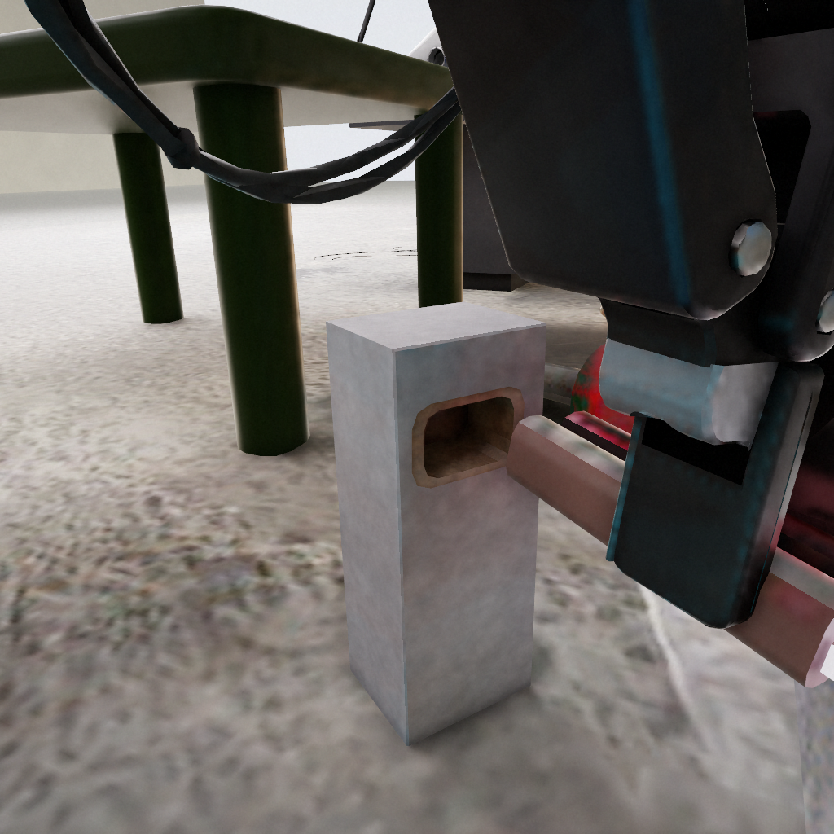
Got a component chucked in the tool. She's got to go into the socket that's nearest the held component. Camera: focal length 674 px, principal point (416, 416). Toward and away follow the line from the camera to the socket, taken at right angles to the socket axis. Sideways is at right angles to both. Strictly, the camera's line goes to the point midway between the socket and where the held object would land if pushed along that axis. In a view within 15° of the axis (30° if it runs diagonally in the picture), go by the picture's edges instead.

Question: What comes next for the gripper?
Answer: Swing the component's tail end 4 degrees toward the top of the picture and 2 degrees nearer to the camera, pivoting on its leading end. Roll it 7 degrees anticlockwise, as seen from its tail end. Move the component 6.2 mm toward the bottom of the picture and 9.5 mm nearer to the camera. Then slide it straight in.
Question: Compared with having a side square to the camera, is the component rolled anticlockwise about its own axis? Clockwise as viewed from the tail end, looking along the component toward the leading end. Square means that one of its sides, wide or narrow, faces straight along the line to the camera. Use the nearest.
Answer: yes
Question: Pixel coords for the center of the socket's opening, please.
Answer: (470, 436)
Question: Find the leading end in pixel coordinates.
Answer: (549, 443)
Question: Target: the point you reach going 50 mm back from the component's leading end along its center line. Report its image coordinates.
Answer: (770, 576)
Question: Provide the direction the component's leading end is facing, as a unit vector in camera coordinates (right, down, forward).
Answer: [-0.51, -0.37, 0.78]
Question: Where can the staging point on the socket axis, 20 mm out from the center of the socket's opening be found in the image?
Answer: (531, 469)
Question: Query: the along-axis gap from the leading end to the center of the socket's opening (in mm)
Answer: 12.4 mm
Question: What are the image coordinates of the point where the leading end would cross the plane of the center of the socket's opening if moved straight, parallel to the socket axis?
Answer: (512, 426)
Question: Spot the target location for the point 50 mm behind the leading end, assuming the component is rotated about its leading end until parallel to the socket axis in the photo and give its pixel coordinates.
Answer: (778, 551)
